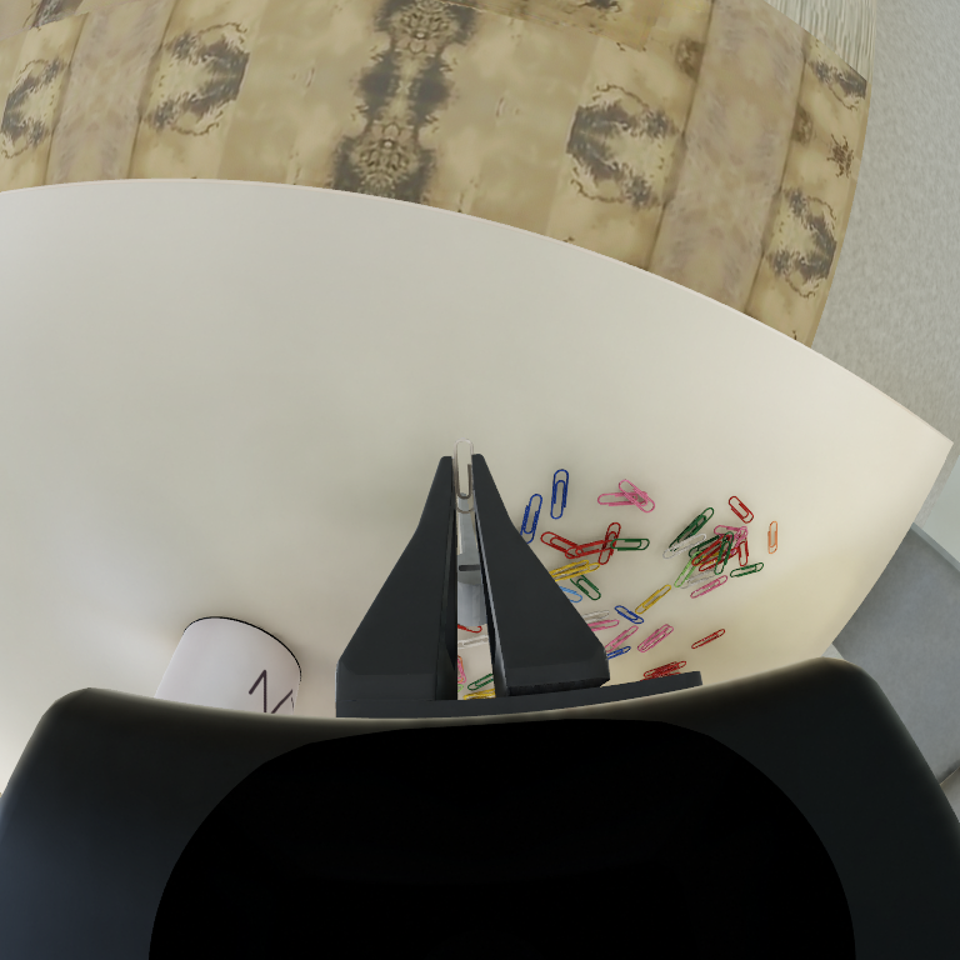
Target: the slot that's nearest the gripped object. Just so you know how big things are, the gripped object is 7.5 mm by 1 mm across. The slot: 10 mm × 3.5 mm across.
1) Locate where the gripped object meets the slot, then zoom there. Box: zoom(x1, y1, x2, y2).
zoom(380, 420, 600, 640)
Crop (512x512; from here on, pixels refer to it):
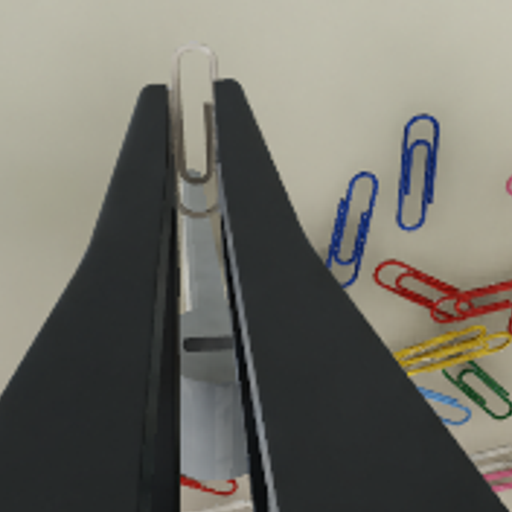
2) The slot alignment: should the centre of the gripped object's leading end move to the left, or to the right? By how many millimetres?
Right, 2 mm
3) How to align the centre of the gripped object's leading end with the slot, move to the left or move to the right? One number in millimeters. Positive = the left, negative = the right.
-2
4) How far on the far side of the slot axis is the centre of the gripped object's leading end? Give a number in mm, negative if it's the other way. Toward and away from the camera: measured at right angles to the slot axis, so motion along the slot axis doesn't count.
0
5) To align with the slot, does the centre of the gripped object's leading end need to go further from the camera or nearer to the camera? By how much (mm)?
0 mm
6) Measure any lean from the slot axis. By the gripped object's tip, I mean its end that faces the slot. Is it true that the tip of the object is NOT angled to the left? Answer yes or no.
yes
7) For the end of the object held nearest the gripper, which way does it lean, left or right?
left
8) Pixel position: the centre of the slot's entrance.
[214, 343]
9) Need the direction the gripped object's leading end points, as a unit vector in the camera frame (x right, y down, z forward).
[0.04, 0.88, 0.47]
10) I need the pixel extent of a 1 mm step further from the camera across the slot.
4.1
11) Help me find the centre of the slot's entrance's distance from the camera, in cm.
17.0 cm
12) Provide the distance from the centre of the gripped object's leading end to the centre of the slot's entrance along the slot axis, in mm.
23 mm
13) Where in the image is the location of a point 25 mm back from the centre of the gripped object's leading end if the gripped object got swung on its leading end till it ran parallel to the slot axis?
[199, 58]
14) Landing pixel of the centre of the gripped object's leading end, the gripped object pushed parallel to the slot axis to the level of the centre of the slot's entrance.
[201, 344]
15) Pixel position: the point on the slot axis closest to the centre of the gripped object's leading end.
[214, 217]
